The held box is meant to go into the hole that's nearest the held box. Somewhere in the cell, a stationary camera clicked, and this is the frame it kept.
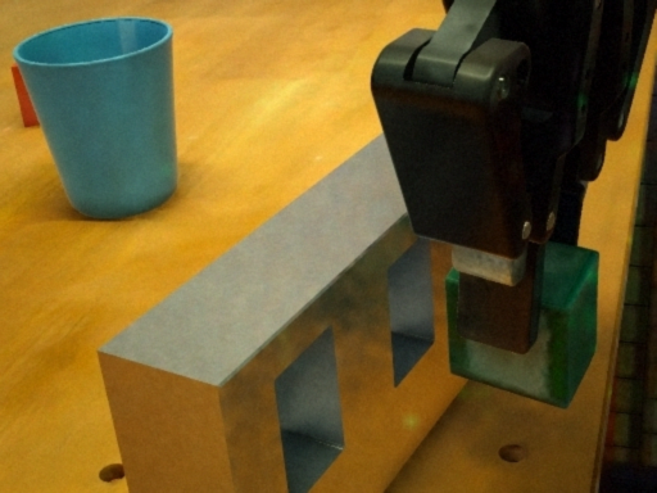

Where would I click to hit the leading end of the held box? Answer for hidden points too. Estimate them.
(462, 299)
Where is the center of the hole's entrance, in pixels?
(412, 308)
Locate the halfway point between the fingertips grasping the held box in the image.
(517, 315)
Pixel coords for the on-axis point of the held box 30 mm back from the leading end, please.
(556, 324)
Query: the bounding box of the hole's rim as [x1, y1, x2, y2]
[386, 226, 434, 389]
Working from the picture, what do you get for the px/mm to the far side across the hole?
1.3
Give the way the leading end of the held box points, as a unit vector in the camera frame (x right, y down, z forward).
[-0.86, -0.23, 0.45]
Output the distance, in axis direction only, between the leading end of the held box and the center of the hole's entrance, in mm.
11.8 mm
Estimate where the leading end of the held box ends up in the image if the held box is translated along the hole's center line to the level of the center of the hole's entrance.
(428, 291)
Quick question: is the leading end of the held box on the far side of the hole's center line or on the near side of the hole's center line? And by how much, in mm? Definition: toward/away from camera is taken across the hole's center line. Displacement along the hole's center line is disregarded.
Far side, 9.5 mm
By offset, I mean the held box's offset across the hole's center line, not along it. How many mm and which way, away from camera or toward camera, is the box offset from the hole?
9.5 mm away from the camera.
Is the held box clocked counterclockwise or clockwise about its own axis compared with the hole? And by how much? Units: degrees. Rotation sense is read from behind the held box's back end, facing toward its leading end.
Counterclockwise, 12.2 degrees
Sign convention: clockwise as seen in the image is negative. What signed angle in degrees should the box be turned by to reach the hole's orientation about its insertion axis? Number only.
-12.2
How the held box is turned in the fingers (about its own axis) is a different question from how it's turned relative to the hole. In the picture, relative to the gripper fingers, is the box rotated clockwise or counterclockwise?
It's rotated counterclockwise.
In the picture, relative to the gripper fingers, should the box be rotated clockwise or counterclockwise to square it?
It should be rotated clockwise.
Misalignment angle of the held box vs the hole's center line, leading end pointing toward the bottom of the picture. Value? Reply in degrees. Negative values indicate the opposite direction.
-3.1
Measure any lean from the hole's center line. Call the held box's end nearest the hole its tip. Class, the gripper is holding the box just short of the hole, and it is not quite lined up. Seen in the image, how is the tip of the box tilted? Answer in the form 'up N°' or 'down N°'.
up 3.1°
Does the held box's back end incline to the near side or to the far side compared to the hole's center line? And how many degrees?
Far side, 2.5 degrees
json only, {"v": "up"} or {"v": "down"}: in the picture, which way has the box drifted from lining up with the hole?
{"v": "up"}
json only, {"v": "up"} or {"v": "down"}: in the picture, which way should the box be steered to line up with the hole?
{"v": "down"}
